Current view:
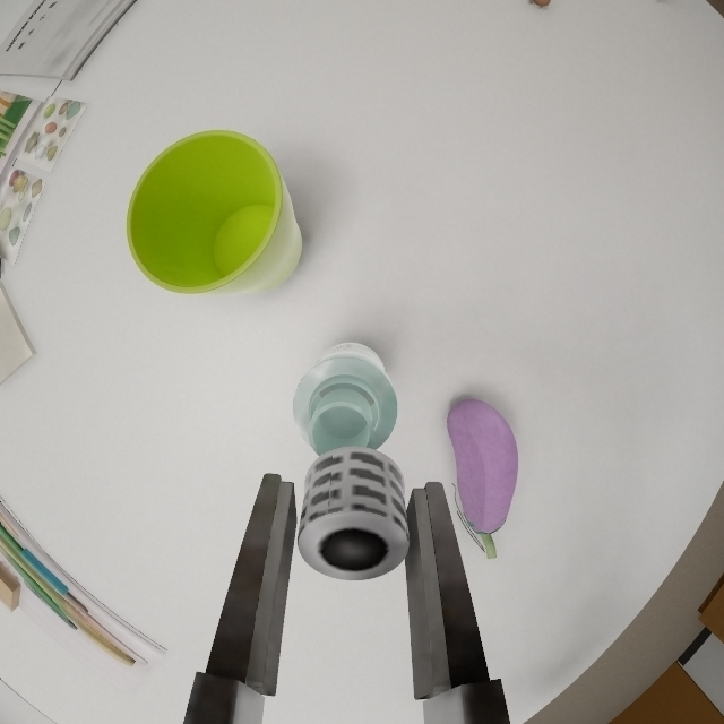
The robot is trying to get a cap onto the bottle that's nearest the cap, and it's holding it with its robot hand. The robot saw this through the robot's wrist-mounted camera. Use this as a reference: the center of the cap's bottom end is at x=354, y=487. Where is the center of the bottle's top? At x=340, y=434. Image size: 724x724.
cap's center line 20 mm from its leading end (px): x=353, y=540
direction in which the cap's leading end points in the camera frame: [0.00, -0.34, 0.94]
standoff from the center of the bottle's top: 13.5 mm
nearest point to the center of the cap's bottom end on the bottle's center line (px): x=338, y=449
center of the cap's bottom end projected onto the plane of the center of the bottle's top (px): x=354, y=468
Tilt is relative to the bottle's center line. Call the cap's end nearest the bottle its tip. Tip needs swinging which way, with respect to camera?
Away from the camera.
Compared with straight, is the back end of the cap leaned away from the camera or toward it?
Away from the camera
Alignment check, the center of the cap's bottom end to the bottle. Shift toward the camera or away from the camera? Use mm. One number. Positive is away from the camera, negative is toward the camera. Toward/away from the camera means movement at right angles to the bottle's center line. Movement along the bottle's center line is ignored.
-10.9
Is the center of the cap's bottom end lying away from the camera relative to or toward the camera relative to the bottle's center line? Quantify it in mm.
away, 10.9 mm
